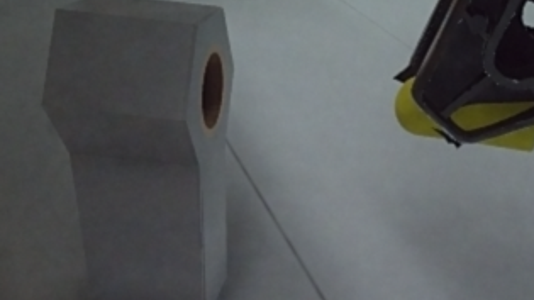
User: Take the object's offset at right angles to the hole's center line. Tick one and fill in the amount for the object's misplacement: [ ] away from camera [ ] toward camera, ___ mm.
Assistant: Away from camera, 9.6 mm
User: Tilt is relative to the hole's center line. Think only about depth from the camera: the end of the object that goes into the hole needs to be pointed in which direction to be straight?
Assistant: Toward the camera
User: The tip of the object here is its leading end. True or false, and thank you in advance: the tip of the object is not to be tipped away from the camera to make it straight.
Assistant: True
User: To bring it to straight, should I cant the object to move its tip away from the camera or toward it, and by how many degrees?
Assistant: Tip toward the camera, 6°
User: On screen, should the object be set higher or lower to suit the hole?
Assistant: lower
